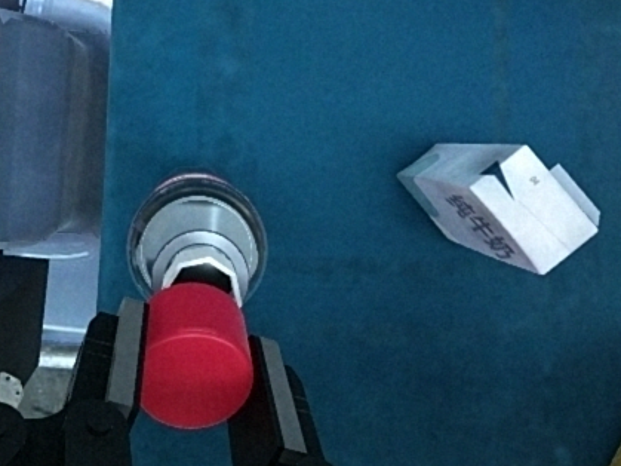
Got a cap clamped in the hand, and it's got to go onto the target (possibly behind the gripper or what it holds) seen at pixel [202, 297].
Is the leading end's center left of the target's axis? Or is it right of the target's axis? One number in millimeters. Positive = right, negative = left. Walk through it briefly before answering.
Leading end at [190, 329], target at [202, 297]
Gap along the axis ≈ 15.7 mm
Pushed straight on, it lands at [190, 312]
Its miss has a component of 12.5 px left
Scale that way ≈ 3.26 px/mm
Offset = 12.5 / 3.26 = 3.8 mm
Answer: -3.8
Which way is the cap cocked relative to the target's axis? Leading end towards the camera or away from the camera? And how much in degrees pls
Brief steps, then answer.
Leading end at [190, 329]
20 mm back along its center line: [192, 382]
If it were straight, that would be at [191, 358]
The difference has a component of 26.4 px away from the camera
At about 4.14 px/mm, that's 26.4 / 4.14 = 6.4 mm
Its back end leans asin(6.4 / 20) = 19° that way, so its leading end points towards the camera
Answer: Towards, 19°
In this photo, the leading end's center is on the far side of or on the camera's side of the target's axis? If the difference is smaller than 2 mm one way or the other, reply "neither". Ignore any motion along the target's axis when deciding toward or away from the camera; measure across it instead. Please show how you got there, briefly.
Leading end at [190, 329], target at [202, 297]
Gap along the axis ≈ 15.7 mm
Pushed straight on, it lands at [190, 312]
Its miss has a component of 14.3 px away from the camera
Scale that way ≈ 3.28 px/mm
Offset = 14.3 / 3.28 = 4.4 mm
Answer: Far side
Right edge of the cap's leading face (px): [244, 326]
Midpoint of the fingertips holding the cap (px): [188, 361]
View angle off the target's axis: 16°
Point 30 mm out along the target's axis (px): [205, 330]
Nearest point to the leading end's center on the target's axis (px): [203, 313]
